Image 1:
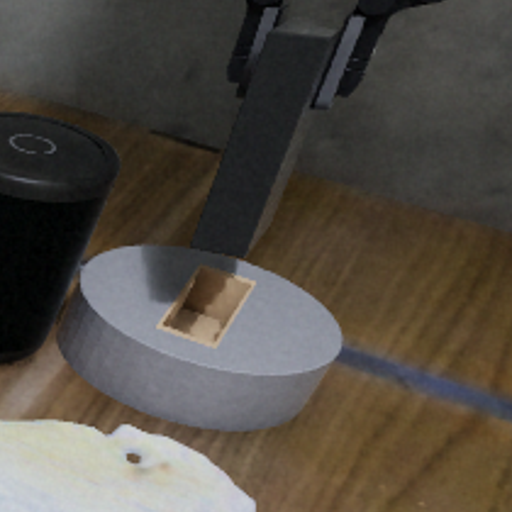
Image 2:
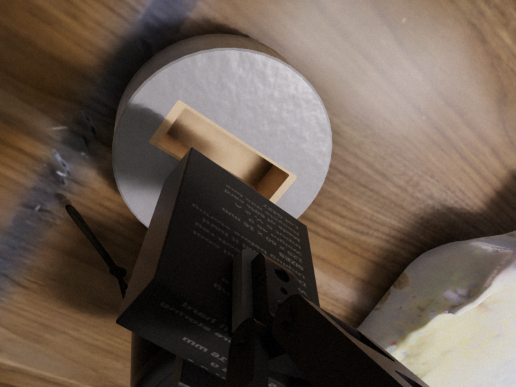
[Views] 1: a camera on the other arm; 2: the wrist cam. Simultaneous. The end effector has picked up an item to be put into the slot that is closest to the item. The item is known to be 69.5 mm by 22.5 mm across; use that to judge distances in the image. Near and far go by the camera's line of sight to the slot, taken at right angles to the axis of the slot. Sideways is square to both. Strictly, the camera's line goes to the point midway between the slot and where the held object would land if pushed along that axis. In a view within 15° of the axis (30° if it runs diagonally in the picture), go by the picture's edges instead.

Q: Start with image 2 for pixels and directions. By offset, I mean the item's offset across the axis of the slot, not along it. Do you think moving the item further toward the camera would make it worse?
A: No

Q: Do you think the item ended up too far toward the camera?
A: No

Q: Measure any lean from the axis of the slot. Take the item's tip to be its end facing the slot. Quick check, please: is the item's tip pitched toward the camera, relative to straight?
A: No

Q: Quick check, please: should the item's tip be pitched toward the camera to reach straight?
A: Yes

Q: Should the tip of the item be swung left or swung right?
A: It should be swung left.

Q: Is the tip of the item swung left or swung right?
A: It's swung right.
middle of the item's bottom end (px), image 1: (230, 237)
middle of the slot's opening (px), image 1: (207, 304)
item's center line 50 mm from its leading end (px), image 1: (272, 127)
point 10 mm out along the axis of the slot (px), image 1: (217, 286)
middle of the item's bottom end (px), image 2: (237, 203)
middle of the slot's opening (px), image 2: (227, 160)
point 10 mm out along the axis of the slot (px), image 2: (230, 168)
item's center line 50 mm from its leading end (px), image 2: (233, 269)
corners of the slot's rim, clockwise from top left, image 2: (184, 107), (289, 175), (263, 206), (157, 144)
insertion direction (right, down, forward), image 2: [-0.21, -0.49, 0.85]
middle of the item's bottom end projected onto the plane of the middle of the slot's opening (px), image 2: (226, 170)
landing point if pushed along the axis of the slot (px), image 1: (195, 303)

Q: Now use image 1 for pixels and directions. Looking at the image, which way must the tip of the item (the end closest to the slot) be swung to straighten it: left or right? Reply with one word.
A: left
